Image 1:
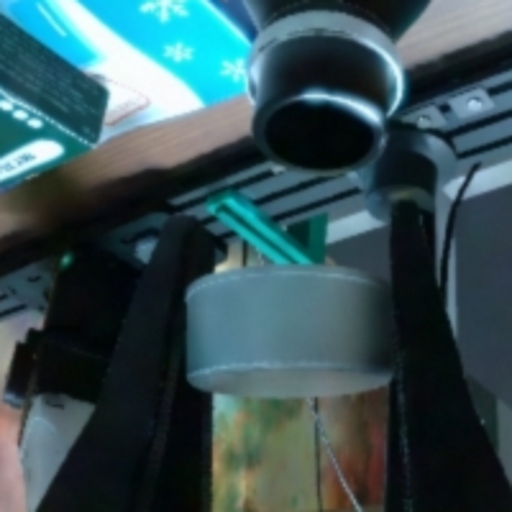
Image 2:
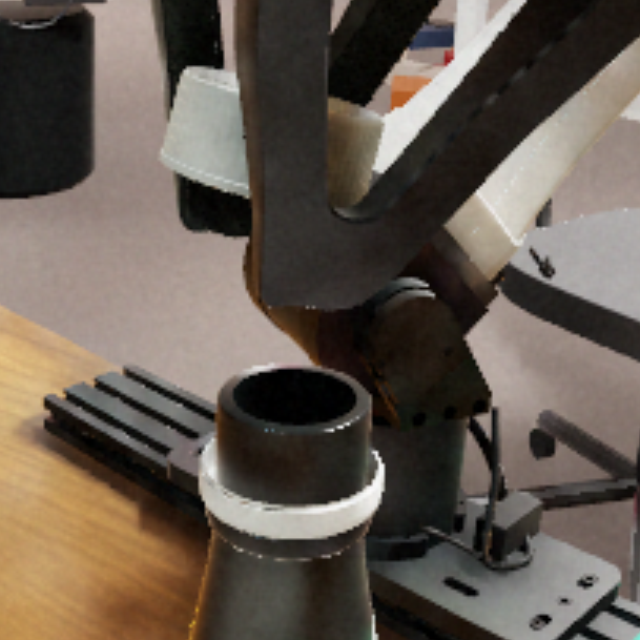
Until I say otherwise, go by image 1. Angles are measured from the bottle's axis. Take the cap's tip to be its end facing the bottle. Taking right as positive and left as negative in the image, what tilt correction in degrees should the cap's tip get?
6°

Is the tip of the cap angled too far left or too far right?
Too far left

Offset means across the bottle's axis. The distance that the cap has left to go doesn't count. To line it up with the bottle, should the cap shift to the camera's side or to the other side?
the other side

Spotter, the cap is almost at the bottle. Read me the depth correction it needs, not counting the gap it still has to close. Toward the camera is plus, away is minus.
-6.7 mm

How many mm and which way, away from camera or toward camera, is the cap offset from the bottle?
6.7 mm toward the camera.

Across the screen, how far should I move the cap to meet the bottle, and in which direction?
2.6 mm to the right

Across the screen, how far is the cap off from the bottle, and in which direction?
2.6 mm to the left

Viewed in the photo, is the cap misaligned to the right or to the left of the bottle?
Left

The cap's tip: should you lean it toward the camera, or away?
away

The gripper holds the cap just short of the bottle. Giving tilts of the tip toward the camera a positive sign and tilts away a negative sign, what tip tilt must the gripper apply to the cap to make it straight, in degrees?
-13°

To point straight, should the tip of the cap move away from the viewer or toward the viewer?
away
